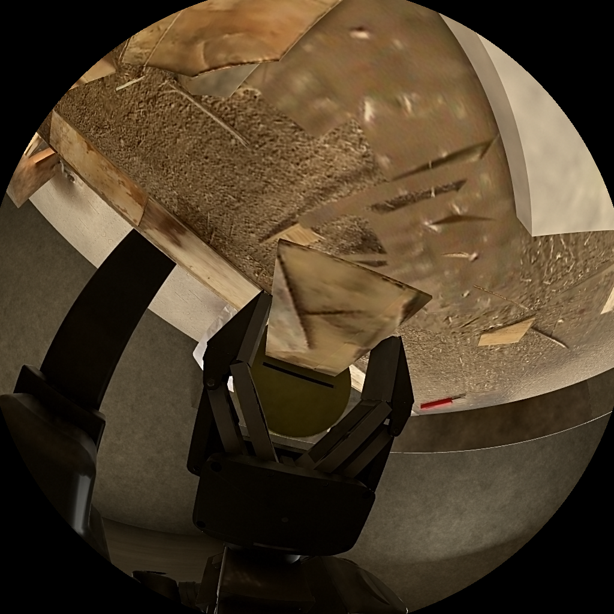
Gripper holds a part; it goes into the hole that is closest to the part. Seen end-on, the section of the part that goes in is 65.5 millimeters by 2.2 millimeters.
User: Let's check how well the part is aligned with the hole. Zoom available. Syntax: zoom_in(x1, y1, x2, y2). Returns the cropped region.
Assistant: zoom_in(210, 210, 450, 450)
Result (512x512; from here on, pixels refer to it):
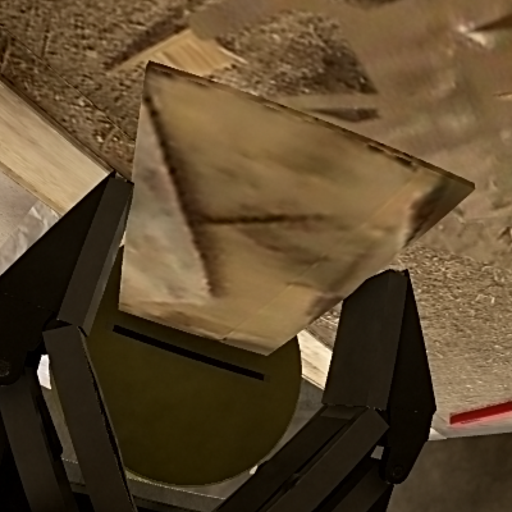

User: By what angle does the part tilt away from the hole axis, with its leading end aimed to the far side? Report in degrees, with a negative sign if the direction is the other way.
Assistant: 2

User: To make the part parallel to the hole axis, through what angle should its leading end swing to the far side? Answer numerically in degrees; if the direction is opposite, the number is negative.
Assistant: -2
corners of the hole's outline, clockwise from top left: (114, 324), (264, 374), (263, 380), (112, 331)
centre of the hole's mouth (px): (192, 355)

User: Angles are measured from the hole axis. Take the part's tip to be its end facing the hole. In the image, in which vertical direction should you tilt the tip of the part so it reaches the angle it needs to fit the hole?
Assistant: Up
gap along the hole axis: 0.8 cm
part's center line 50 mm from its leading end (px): (239, 267)
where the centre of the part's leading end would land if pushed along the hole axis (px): (187, 336)

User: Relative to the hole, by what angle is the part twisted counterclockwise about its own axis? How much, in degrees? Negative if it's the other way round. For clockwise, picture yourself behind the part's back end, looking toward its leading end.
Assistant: -2
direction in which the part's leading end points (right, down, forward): [-0.28, 0.60, 0.75]

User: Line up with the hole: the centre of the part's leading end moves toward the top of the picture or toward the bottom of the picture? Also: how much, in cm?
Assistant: down, 0.7 cm

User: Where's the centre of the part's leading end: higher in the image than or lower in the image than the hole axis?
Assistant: higher
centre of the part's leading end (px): (194, 332)
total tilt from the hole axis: 11 deg
